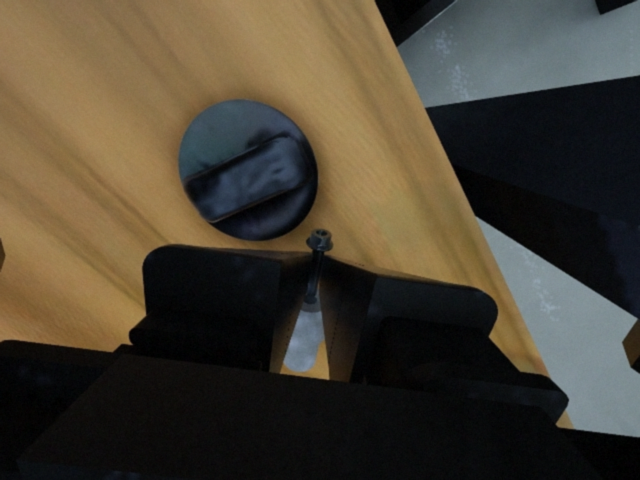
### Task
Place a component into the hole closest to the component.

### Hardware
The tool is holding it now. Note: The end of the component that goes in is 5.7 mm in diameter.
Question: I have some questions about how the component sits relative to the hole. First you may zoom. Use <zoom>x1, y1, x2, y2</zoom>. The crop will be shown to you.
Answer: <zoom>260, 240, 360, 340</zoom>
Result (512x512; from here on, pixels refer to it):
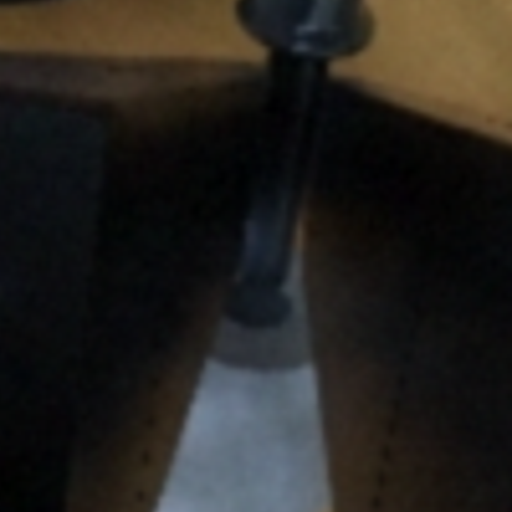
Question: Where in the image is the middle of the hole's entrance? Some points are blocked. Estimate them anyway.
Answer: [254, 303]
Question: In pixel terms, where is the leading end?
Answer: [262, 272]
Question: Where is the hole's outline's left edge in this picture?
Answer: [216, 296]
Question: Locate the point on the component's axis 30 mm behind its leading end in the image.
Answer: [305, 24]
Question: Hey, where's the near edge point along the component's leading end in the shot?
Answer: [259, 291]
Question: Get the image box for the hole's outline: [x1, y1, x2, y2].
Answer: [216, 278, 291, 329]
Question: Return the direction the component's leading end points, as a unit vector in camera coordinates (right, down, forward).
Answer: [-0.15, 0.87, 0.47]
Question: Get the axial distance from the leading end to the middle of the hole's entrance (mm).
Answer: 2.7 mm
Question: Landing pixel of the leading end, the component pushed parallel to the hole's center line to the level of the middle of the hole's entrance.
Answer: [258, 292]
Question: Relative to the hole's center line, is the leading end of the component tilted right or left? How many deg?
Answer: 0°
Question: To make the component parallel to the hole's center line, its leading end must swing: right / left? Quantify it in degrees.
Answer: 0°
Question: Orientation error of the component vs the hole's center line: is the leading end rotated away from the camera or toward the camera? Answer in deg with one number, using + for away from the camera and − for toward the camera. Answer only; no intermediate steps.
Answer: 3
